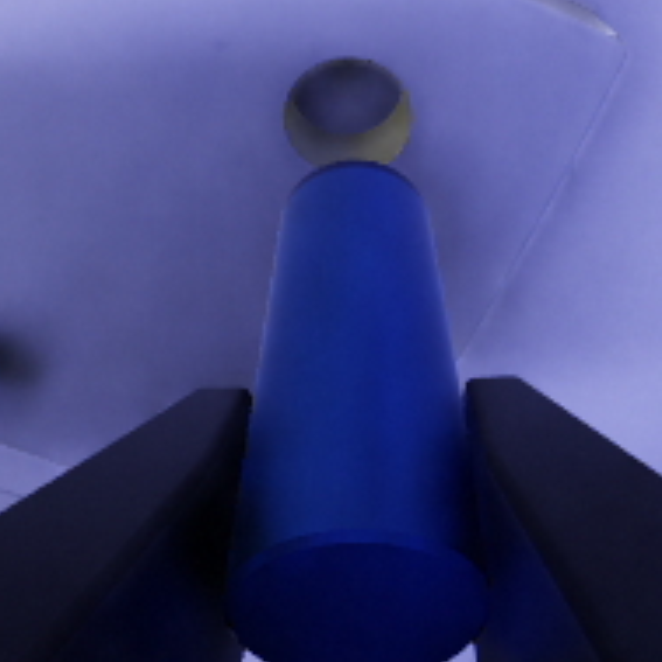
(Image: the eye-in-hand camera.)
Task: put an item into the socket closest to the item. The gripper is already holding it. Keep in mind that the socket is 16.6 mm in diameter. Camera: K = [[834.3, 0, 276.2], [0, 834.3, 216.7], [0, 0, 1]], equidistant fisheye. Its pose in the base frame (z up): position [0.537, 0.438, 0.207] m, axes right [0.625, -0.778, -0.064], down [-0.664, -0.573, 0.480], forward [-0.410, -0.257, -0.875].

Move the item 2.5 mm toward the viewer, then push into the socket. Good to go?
Yes. It's already straight, so go ahead.
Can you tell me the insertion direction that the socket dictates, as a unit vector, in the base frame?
[0.00, 0.00, -1.00]
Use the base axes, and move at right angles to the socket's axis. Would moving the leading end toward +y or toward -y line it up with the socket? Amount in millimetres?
+y, 2.0 mm
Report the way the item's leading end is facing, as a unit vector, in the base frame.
[-0.01, -0.02, -1.00]
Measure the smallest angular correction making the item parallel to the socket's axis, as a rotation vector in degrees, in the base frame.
[1, -1, 0]
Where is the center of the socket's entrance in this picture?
(347, 119)
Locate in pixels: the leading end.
(354, 226)
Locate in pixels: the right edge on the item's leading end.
(429, 224)
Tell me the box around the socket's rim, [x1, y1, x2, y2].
[284, 59, 411, 176]
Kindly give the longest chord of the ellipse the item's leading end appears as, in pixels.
149 px
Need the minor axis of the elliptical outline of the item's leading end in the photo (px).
131 px
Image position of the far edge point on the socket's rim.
(349, 176)
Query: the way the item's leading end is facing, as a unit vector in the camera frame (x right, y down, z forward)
[0.07, -0.46, 0.89]
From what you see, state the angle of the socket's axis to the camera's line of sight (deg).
22.0°
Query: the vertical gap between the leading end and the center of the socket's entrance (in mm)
24.5 mm
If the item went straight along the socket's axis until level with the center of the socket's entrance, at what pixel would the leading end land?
(351, 136)
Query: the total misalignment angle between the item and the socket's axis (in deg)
1.6°
